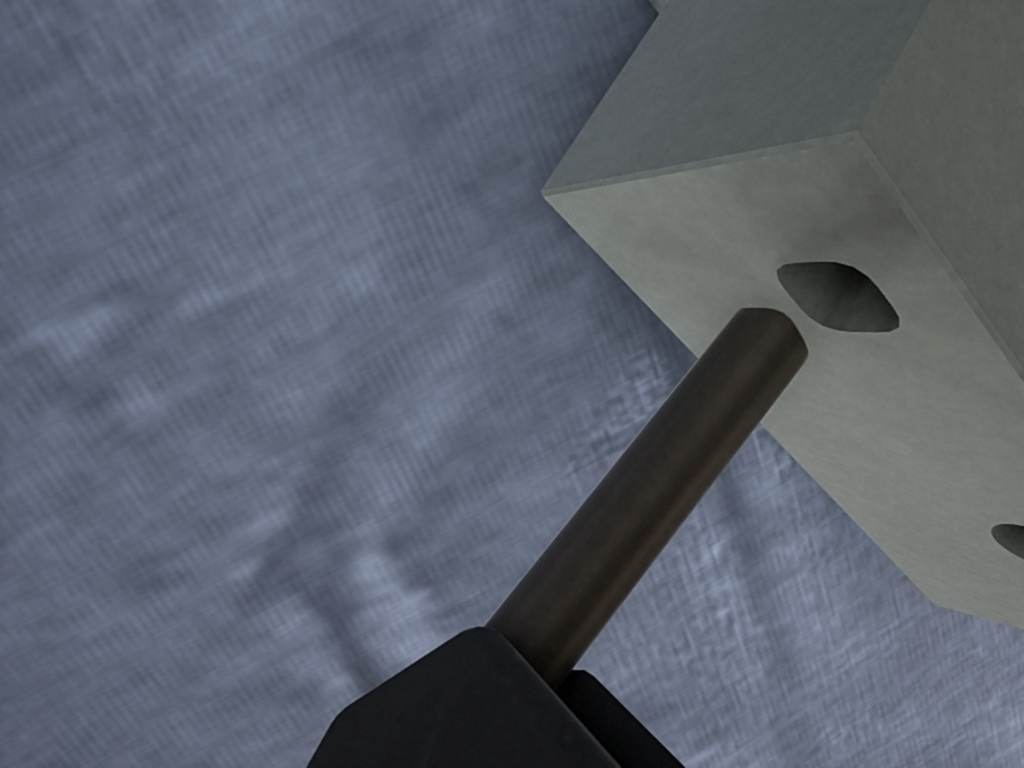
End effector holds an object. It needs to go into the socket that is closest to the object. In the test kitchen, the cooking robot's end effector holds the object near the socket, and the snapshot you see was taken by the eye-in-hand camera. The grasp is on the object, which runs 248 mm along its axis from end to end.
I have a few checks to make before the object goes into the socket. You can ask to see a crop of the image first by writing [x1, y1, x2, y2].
[494, 90, 1024, 620]
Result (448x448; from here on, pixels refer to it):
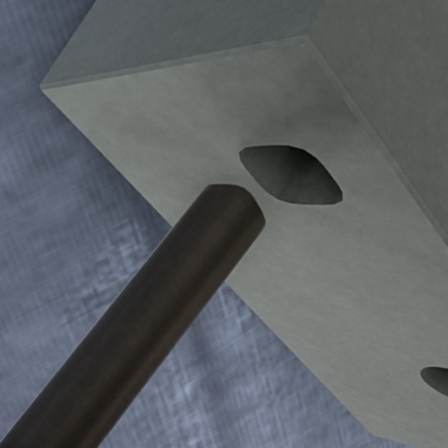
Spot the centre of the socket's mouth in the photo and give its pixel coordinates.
(289, 175)
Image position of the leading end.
(238, 201)
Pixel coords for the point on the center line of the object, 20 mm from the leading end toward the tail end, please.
(125, 347)
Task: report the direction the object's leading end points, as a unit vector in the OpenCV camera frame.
[0.63, -0.71, 0.32]
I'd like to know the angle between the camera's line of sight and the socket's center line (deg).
60°
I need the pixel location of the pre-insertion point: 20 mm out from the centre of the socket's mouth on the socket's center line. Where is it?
(203, 337)
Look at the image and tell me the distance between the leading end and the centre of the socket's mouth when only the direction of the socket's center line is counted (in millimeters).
5.4 mm
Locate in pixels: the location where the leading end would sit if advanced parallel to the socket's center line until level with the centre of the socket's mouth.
(261, 160)
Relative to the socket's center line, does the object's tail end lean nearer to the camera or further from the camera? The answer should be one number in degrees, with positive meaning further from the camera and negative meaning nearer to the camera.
-5
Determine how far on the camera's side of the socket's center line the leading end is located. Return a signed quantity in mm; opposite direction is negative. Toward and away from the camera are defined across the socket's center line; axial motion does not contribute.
0.3
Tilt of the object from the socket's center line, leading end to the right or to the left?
right
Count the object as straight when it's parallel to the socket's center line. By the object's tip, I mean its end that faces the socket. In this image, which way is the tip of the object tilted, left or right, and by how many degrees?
Right, 8 degrees
